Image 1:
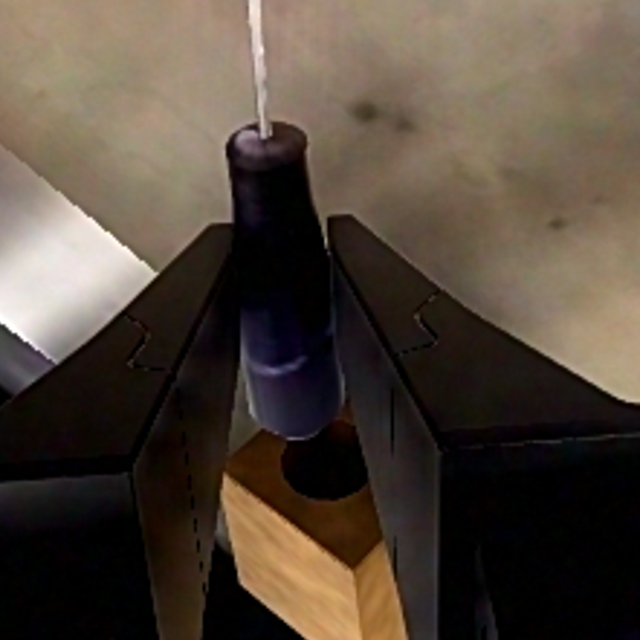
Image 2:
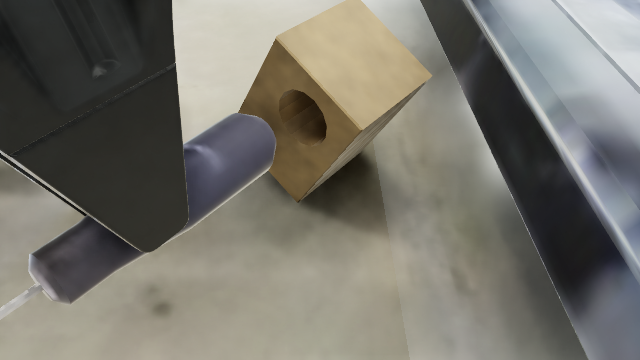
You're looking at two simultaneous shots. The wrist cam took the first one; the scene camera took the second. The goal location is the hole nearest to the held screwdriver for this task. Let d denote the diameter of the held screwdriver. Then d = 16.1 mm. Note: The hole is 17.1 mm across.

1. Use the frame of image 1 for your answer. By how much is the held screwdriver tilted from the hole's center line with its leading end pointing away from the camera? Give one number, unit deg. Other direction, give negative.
-2
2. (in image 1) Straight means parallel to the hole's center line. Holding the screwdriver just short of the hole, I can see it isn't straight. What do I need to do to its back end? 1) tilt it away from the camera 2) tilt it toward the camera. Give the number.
2
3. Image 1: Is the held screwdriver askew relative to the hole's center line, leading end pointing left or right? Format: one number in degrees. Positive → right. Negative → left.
-1
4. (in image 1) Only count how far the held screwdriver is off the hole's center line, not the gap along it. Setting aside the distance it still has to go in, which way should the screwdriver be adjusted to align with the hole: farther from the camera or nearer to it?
Farther
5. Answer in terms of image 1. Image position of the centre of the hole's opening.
(329, 458)
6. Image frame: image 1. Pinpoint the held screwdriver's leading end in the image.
(299, 417)
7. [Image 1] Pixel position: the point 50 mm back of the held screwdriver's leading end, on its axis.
(271, 177)
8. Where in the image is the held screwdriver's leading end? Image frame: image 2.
(261, 133)
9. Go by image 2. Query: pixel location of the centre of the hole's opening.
(302, 118)
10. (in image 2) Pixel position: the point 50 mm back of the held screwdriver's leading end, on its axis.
(78, 260)
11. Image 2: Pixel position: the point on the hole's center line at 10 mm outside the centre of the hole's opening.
(277, 135)
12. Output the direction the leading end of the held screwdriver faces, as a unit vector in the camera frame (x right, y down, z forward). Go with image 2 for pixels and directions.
[0.63, -0.53, 0.57]
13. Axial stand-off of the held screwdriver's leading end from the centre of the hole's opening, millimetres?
17.6 mm
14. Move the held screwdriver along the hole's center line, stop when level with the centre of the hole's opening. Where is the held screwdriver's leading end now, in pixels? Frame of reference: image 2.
(308, 102)
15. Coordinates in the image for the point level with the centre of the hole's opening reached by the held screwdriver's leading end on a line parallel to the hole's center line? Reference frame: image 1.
(308, 485)
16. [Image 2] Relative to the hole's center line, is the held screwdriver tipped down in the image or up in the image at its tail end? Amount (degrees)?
Down, 1°
